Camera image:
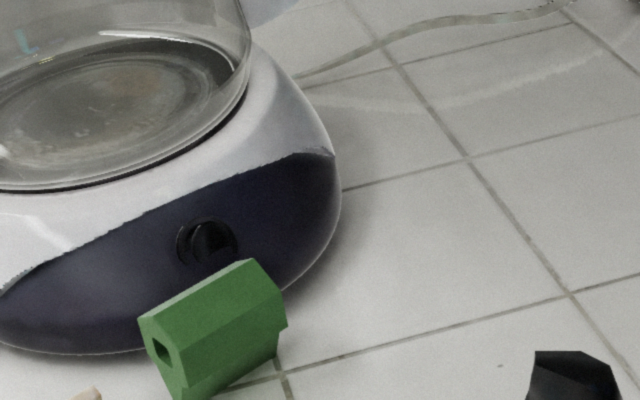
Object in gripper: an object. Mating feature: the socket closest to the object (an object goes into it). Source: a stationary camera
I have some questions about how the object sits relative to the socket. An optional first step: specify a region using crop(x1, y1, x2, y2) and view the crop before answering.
crop(50, 270, 180, 400)
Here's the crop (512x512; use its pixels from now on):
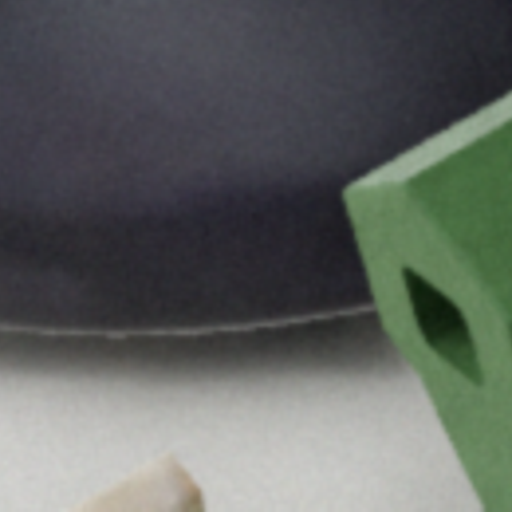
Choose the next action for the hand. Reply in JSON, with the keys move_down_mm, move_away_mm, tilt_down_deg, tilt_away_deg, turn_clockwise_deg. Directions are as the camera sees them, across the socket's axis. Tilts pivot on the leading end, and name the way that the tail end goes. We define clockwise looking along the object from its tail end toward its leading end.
{"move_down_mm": -0.1, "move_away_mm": -0.3, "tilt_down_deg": 0, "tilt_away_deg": 1, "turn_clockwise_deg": -22}
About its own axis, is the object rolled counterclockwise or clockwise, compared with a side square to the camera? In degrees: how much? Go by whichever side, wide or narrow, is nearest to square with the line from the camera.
Hard to tell from this view: somewhere between 18.0° counterclockwise and 46.0° counterclockwise. A closer look or another angle would help.
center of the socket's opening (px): [442, 326]
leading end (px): [186, 481]
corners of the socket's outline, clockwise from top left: [397, 257], [464, 311], [488, 395], [422, 341]
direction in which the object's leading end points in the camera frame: [0.76, -0.42, 0.49]
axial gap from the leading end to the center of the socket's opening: 25 mm
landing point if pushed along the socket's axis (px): [442, 328]
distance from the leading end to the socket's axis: 0 mm
